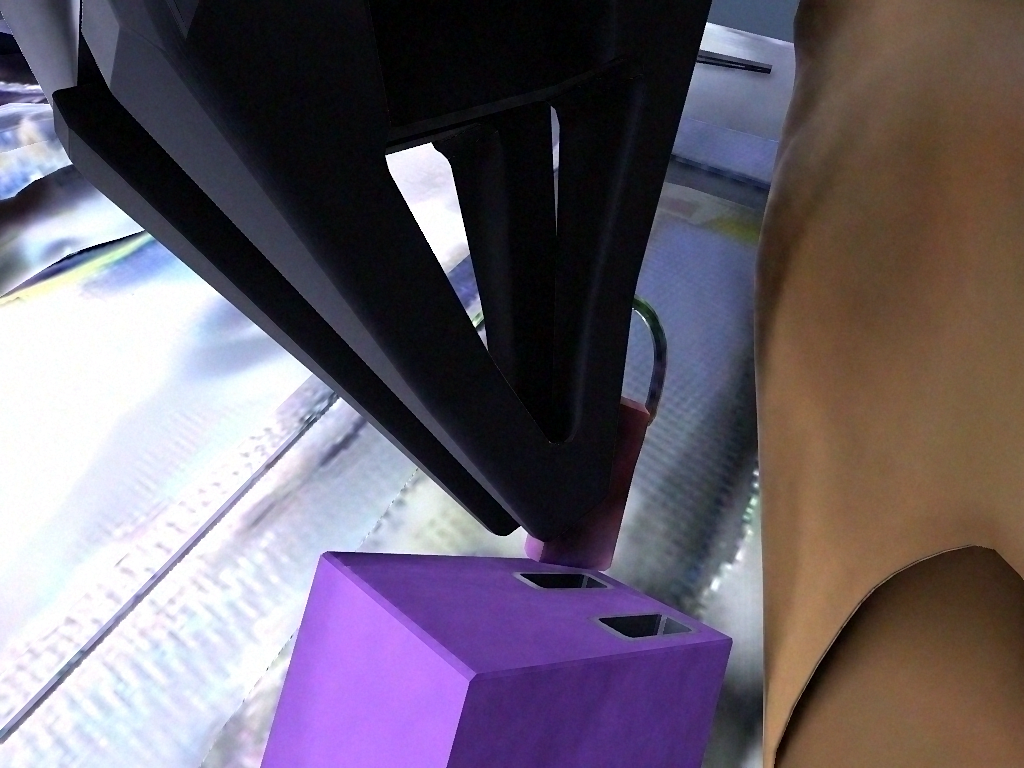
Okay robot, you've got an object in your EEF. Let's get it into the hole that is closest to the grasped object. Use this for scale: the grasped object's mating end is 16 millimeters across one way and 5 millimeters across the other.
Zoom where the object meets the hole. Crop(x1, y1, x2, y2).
crop(270, 110, 800, 640)
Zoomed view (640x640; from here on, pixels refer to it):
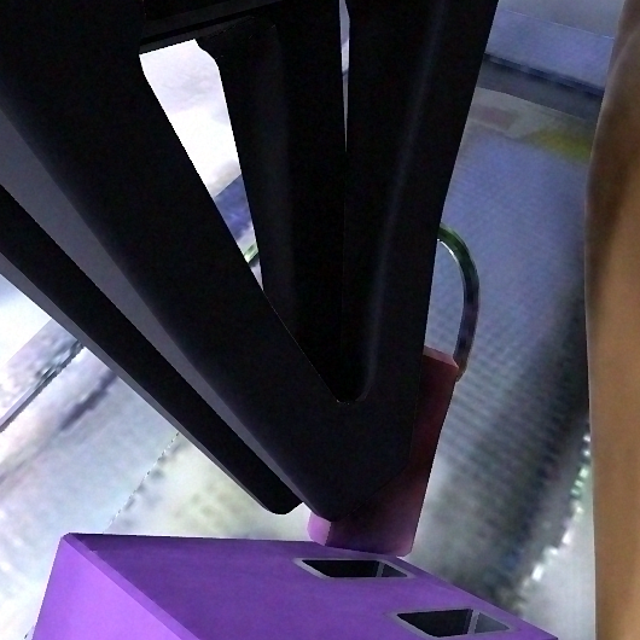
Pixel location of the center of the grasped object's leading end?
(358, 548)
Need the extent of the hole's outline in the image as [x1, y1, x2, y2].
[298, 559, 410, 577]
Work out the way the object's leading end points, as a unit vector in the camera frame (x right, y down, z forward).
[-0.26, 0.96, -0.10]
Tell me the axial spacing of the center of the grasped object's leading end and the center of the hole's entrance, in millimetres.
2.7 mm
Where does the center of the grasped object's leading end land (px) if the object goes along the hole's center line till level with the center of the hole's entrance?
(353, 567)
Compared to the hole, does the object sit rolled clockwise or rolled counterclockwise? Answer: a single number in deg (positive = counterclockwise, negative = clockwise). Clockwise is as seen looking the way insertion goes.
-8
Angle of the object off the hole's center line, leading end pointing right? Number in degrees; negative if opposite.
+1
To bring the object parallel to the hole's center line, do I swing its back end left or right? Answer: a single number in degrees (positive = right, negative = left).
+1
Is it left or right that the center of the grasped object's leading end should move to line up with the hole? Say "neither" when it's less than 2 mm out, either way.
neither
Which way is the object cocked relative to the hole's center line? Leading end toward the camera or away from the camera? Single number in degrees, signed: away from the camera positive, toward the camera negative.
-4
